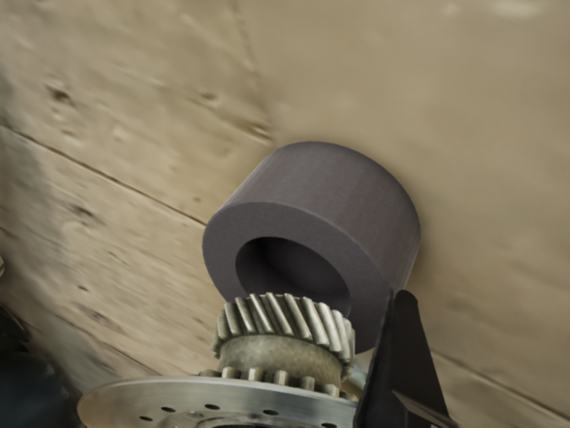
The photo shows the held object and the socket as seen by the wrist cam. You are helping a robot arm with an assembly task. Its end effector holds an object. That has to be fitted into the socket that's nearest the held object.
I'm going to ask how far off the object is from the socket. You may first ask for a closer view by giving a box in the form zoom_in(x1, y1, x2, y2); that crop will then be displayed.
zoom_in(170, 138, 460, 428)
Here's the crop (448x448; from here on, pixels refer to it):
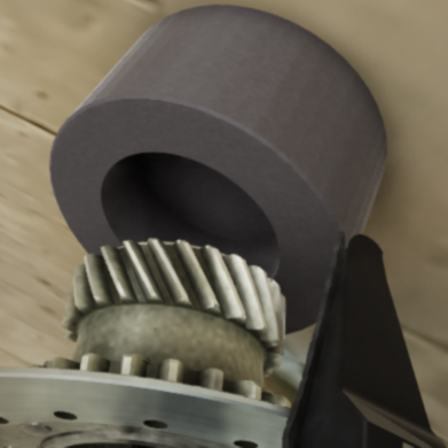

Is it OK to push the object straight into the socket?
Not yet. Tilt the object's tail end 19.1 degrees to the left and 4.7 degrees nearer to the camera, pivoting on its leading end. Shift the object 5 mm to the left and 5 mm further from the camera. Then guide it straight in.

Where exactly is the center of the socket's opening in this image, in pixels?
[186, 229]

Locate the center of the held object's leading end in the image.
[179, 287]

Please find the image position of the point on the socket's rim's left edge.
[103, 179]

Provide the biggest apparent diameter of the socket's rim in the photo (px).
196

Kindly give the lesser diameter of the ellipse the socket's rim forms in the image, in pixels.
119

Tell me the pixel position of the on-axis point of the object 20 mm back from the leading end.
[166, 375]

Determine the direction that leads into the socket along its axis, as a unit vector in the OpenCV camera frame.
[0.42, -0.58, 0.70]

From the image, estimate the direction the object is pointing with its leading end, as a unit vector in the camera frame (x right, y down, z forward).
[0.14, -0.76, 0.63]

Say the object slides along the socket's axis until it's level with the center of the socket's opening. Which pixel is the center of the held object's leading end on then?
[212, 228]
